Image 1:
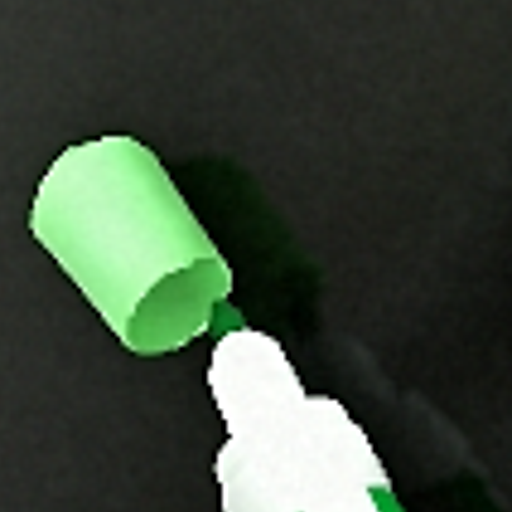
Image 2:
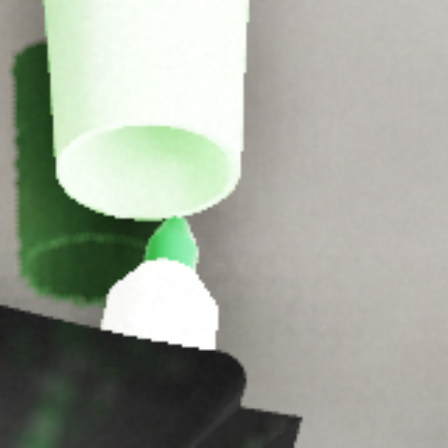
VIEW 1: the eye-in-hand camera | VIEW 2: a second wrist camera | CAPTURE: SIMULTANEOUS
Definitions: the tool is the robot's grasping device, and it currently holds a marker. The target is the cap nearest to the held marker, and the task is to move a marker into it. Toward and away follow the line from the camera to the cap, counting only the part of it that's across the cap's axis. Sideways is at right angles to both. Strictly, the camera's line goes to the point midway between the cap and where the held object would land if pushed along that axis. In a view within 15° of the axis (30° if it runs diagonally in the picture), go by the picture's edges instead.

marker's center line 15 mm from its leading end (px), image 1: [265, 408]
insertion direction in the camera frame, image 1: [-0.55, -0.53, 0.65]
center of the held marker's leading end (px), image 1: [216, 302]
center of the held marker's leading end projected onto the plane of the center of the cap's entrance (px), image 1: [205, 287]
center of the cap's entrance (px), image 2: [148, 173]

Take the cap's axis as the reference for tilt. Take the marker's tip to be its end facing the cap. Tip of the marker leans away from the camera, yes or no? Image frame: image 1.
No
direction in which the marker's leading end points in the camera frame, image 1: [-0.40, -0.66, 0.64]
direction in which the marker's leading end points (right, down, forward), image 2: [0.13, -0.87, 0.47]

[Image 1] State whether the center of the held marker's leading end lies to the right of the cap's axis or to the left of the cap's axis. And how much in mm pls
4.0 mm right

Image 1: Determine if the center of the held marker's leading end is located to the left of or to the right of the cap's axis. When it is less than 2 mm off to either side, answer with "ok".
right
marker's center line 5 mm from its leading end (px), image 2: [169, 267]
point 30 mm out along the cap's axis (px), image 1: [319, 498]
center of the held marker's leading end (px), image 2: [177, 220]
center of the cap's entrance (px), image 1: [179, 307]

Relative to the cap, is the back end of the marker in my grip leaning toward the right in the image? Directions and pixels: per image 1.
No

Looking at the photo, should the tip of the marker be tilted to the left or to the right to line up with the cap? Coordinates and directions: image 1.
To the left.
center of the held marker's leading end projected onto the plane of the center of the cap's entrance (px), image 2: [176, 193]

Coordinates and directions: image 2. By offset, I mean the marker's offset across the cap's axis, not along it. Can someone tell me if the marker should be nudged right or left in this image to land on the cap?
It should be nudged left.

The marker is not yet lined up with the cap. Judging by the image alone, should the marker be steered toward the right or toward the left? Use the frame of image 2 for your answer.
Toward the left
